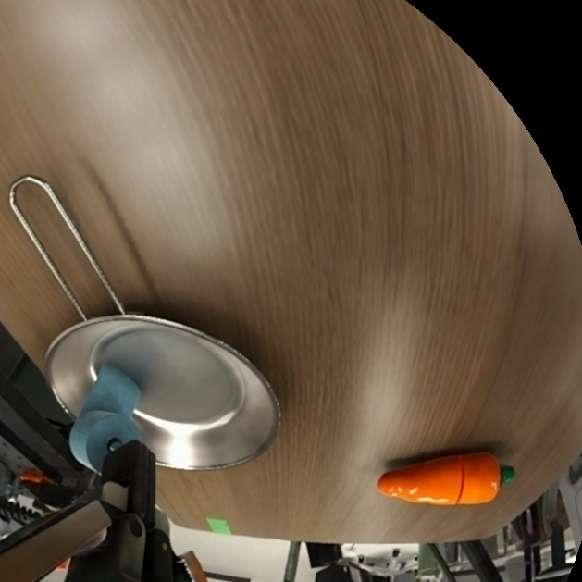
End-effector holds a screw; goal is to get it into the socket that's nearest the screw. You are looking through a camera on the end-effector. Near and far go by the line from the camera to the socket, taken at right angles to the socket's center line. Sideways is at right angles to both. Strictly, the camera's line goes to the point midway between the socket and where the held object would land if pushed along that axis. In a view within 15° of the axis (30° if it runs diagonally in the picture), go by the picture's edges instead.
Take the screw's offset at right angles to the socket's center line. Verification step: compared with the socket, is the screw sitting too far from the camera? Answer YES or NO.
NO
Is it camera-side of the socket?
Yes.
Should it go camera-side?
No.
